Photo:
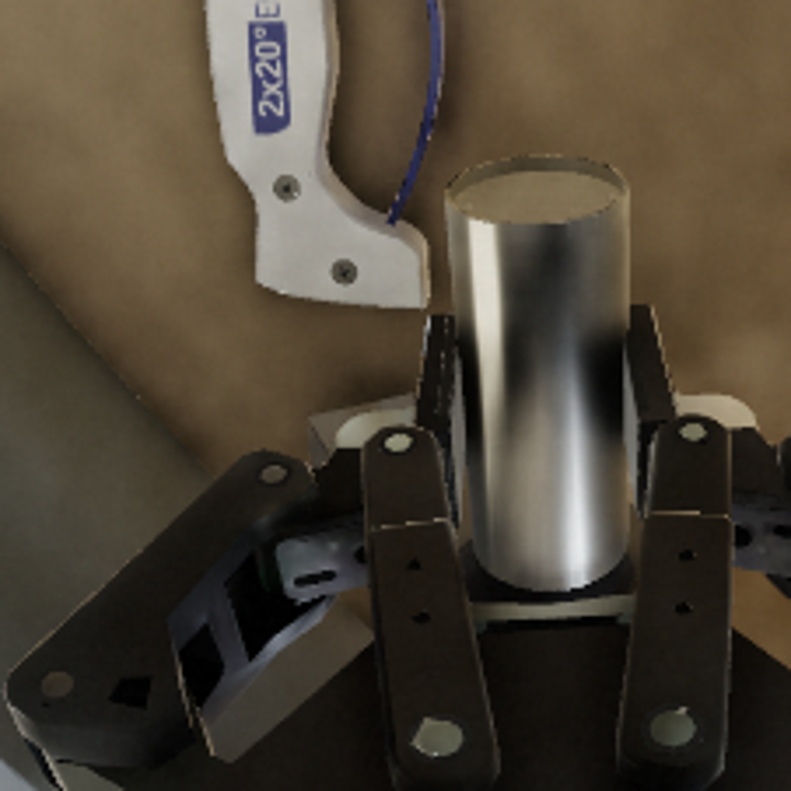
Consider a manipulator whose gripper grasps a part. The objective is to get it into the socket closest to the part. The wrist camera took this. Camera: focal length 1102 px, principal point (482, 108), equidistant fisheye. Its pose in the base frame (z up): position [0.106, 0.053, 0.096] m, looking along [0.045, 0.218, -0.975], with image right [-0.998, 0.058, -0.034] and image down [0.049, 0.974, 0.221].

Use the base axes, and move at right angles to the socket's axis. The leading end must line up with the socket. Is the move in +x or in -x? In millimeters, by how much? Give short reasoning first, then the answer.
Move right ≈ -2.6 mm, along [-1.00, 0.00, -0.01]
Move away from the camera ≈ 1.9 mm, along [0.01, 0.00, -1.00]
x: -2.6 × -1.0 + 1.9 × 0.01 = 2.6 mm
Answer: +x, 2.6 mm
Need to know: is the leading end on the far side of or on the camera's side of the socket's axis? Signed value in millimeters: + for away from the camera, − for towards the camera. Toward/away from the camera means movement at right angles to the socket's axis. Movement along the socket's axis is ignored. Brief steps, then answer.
Leading end at (550, 540), socket at (539, 570)
Gap along the axis ≈ 9.1 mm
Pushed straight in, it lands at (552, 575)
Its miss has a component of 5.3 px towards the camera
Scale that way ≈ 2.83 px/mm
Offset = 5.3 / 2.83 = 1.9 mm
Answer: -1.9
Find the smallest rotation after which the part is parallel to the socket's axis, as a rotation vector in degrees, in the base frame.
[5, 0, 0]
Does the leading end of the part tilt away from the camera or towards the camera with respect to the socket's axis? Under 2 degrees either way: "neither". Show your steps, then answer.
If it were straight, the part would be seen about 55° from end-on
It's seen about 49° from end-on
Its back end leans 55 - 49 = 6° towards the camera, so its leading end points away from the camera
Answer: Away
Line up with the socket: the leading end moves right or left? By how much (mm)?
Left, 2.6 mm
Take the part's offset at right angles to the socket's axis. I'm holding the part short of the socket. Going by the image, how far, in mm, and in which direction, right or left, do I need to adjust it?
2.6 mm, left
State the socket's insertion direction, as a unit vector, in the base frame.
[0.00, 1.00, 0.00]
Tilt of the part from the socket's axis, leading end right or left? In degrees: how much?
0 degrees
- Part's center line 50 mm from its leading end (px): (542, 328)
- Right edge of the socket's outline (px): (622, 566)
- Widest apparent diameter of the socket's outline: 165 px
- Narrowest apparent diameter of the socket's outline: 96 px
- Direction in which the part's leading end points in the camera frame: [0.06, 0.95, 0.31]
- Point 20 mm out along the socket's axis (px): (536, 491)
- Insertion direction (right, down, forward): [0.06, 0.97, 0.22]
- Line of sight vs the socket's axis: 53 degrees
